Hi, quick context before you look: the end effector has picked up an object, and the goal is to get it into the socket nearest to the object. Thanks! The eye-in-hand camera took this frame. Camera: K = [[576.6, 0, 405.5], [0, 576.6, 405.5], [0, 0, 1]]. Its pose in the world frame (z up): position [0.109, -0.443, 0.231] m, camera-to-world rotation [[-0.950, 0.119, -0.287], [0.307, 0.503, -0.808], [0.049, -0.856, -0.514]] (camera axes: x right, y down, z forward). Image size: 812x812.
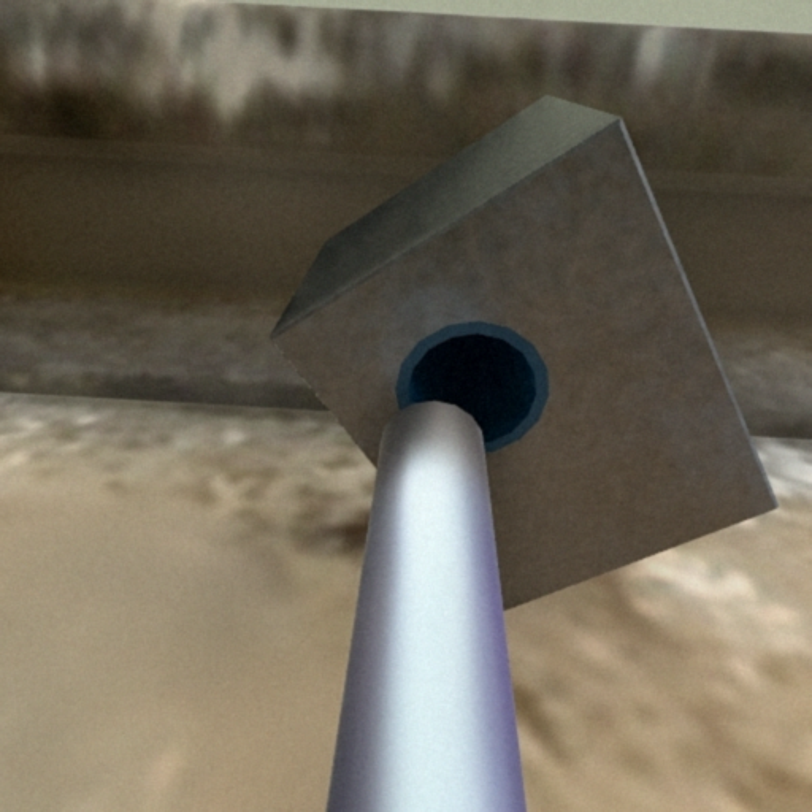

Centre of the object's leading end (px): [432, 445]
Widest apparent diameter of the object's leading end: 104 px
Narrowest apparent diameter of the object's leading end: 84 px
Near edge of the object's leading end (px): [428, 400]
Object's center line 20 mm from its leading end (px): [430, 587]
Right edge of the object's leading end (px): [484, 442]
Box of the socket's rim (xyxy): [407, 333, 536, 445]
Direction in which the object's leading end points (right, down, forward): [0.05, -0.52, 0.86]
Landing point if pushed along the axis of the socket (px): [432, 387]
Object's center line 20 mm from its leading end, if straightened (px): [432, 587]
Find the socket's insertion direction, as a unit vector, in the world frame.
[-0.34, -0.94, 0.00]
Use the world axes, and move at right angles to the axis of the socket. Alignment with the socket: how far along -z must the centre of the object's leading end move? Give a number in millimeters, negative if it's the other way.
0
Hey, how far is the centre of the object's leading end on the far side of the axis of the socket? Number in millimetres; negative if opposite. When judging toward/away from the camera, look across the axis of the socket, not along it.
-1
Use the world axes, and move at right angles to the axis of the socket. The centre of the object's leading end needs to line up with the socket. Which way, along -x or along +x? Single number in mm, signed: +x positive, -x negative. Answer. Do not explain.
-5
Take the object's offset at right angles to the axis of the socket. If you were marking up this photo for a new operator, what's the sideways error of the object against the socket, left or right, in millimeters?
Left, 5 mm
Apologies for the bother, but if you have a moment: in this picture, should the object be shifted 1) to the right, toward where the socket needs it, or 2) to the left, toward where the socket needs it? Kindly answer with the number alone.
1
